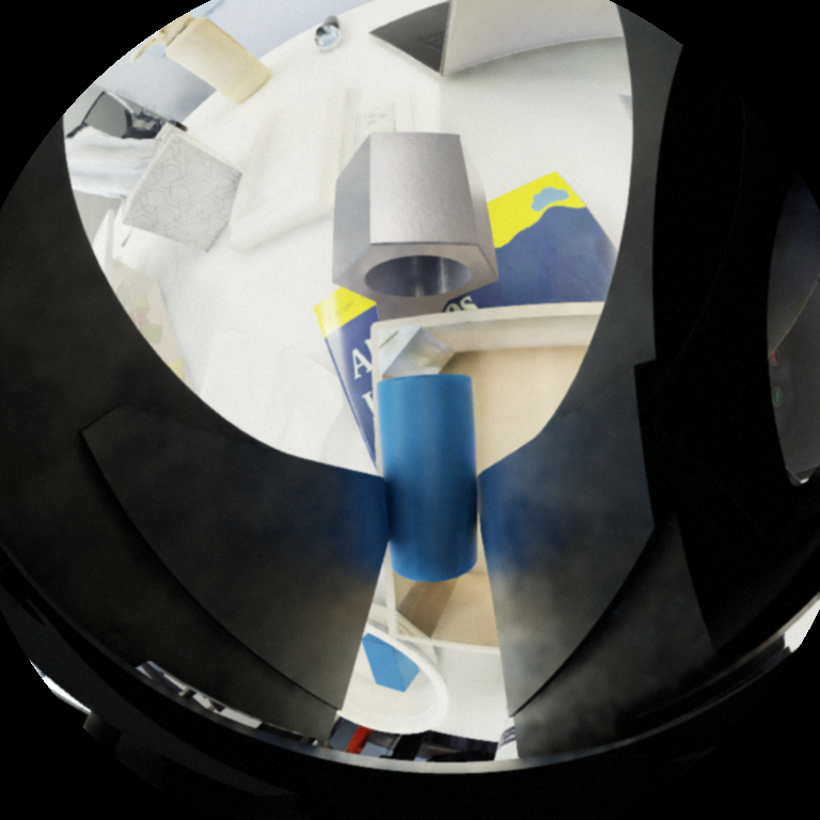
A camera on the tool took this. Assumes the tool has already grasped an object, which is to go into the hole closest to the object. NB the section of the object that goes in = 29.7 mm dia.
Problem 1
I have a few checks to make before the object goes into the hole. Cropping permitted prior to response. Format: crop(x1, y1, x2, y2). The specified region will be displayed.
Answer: crop(190, 120, 700, 630)
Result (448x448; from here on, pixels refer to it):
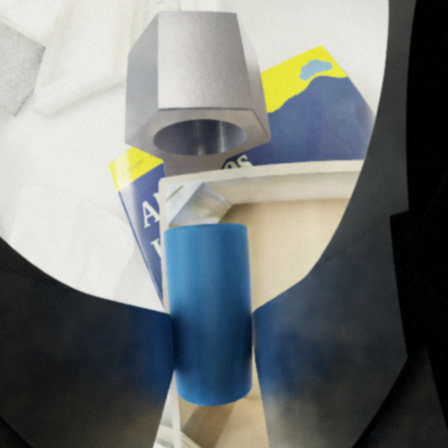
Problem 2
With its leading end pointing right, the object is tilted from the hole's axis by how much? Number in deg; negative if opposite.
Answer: -1
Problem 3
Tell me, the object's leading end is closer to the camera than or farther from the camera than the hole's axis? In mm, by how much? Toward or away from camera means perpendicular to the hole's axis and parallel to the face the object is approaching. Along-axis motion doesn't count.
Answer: Farther, 1.9 mm
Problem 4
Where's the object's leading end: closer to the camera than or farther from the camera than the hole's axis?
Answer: Farther
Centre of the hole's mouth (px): (199, 140)
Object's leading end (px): (205, 227)
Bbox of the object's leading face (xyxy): [163, 222, 247, 231]
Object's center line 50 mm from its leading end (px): (213, 364)
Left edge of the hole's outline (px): (153, 143)
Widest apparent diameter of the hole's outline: 93 px
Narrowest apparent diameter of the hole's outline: 36 px
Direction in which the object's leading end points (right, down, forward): [-0.06, -1.00, -0.02]
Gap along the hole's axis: 31.7 mm
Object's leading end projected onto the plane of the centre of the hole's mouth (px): (200, 142)
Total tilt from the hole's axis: 1°
